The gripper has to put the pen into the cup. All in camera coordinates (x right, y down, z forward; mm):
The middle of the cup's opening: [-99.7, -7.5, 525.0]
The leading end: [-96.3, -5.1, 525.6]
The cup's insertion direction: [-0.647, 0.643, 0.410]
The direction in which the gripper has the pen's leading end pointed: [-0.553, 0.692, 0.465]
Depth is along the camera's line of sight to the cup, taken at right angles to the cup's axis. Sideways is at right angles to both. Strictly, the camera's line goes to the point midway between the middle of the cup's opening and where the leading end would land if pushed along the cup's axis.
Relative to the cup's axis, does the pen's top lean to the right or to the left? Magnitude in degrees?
6° left

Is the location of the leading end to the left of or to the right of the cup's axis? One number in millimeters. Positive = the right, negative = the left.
4.2

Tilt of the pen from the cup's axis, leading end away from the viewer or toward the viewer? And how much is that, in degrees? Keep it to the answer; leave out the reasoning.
3° away
